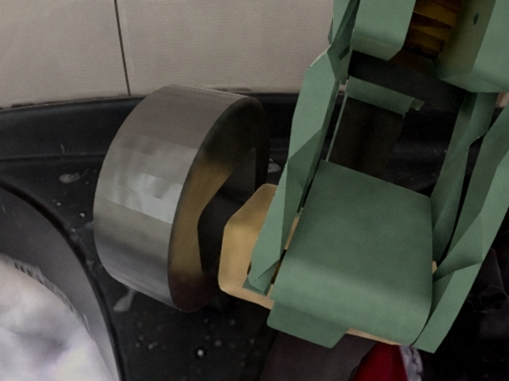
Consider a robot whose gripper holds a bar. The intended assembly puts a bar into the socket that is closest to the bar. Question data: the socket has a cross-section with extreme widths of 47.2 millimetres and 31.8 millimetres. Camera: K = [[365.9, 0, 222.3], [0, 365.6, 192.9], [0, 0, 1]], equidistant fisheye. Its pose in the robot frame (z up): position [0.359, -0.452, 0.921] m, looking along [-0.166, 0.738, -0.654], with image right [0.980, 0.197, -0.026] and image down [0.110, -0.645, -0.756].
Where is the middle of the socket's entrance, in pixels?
(230, 208)

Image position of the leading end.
(239, 230)

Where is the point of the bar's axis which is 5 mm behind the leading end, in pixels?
(252, 234)

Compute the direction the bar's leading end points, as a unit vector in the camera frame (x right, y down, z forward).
[-0.92, -0.25, 0.32]

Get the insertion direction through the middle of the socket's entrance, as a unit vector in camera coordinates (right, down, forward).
[-0.89, -0.28, 0.35]

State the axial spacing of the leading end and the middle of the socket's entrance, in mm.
3.9

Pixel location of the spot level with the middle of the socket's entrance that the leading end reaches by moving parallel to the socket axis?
(230, 227)

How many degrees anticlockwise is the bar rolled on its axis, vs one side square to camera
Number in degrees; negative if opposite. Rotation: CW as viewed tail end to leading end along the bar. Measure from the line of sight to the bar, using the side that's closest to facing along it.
30

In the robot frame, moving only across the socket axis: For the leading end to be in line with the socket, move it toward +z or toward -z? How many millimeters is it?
9.9 mm +z

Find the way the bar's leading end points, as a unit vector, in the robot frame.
[-0.98, 0.21, 0.00]

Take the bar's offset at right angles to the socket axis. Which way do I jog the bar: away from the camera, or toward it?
toward

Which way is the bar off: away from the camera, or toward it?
away

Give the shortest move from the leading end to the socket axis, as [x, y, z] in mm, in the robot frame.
[0.0, 0.2, 9.9]

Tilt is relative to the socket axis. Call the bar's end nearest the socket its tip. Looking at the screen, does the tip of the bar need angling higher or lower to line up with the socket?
Higher

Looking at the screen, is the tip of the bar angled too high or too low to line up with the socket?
Too low

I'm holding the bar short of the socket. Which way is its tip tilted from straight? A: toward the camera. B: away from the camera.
A

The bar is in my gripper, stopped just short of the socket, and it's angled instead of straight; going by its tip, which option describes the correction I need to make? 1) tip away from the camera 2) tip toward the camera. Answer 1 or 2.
1

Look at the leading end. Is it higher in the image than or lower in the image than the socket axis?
lower

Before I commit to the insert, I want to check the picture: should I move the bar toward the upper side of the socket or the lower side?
Move it toward the upper side in the picture.

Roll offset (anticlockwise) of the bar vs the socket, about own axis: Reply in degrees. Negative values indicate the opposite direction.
-19

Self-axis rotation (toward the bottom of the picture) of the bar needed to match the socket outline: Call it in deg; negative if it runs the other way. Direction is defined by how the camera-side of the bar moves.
19

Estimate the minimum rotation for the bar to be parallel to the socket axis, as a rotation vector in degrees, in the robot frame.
[0, 0, -3]

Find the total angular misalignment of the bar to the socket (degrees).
3
